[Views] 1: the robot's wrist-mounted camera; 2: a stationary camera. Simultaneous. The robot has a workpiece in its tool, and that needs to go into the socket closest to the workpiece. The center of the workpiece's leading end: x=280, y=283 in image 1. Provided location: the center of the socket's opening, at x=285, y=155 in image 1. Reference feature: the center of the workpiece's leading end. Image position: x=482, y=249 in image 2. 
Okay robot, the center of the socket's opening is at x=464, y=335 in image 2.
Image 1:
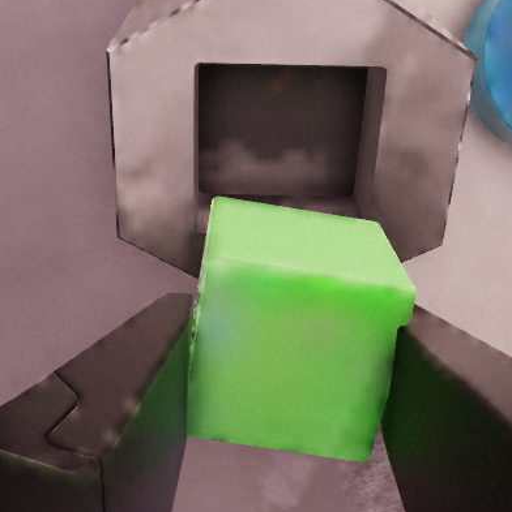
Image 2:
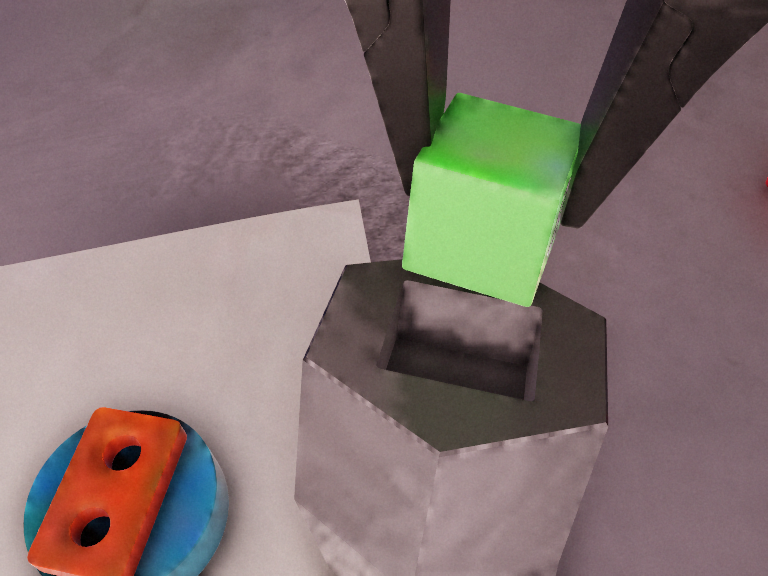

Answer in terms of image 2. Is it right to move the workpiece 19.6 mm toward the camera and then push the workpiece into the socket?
Not yet. Swing the workpiece's back end 8 degrees away from the camera, pivoting on its leading end. Turn it 8 degrees counterclockwise, as seen from its back end. Then make that move, and guide it straight in.

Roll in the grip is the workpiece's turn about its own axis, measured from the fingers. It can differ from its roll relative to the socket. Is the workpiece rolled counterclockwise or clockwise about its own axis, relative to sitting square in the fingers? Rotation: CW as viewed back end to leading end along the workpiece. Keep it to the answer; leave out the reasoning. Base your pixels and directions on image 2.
Clockwise

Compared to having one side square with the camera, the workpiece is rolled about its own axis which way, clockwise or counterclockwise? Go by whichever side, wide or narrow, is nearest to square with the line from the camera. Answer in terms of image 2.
Clockwise
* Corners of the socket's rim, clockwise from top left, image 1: x=193, y=62, x=388, y=66, x=366, y=237, x=193, y=233
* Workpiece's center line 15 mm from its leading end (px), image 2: x=493, y=192
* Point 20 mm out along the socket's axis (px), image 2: x=481, y=251
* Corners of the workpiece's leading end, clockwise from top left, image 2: x=440, y=196, x=558, y=230, x=529, y=310, x=400, y=270
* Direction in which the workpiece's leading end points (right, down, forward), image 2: [-0.07, 0.72, 0.69]
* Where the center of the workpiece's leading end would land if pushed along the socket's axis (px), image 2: x=475, y=281
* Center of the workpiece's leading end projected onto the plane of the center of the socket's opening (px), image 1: x=278, y=258

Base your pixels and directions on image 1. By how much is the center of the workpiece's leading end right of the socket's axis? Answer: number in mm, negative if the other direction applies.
-3.2

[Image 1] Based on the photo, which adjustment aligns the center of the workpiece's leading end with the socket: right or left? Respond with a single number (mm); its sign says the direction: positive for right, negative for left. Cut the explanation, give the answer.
3.2
